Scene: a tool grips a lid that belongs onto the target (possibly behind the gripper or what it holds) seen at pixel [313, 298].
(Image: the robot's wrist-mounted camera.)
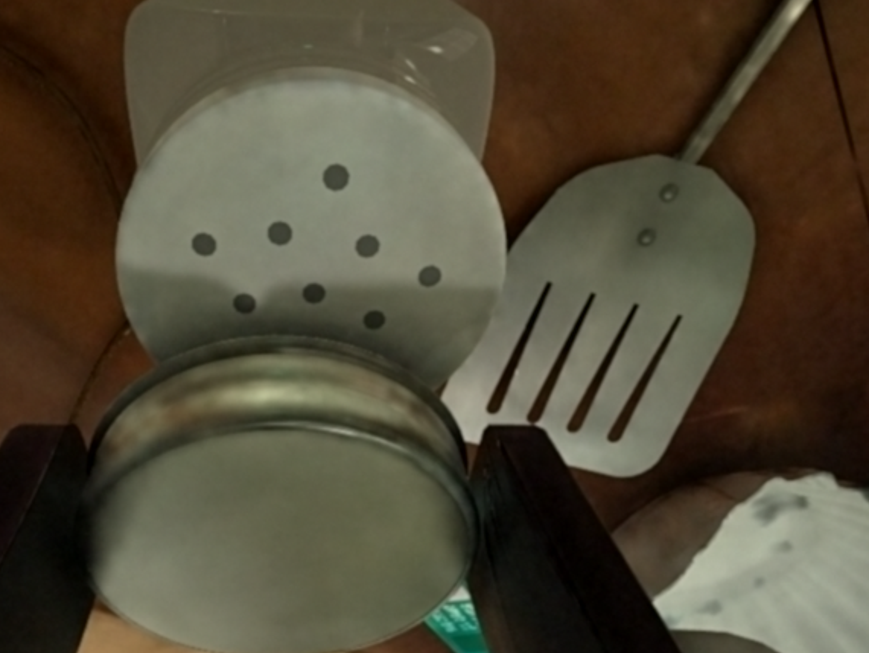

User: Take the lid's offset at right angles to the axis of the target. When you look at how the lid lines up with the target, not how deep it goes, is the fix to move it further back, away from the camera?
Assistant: No
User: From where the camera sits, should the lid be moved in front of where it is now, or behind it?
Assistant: in front
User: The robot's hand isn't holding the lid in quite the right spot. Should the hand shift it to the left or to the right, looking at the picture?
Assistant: It should shift it to the right.
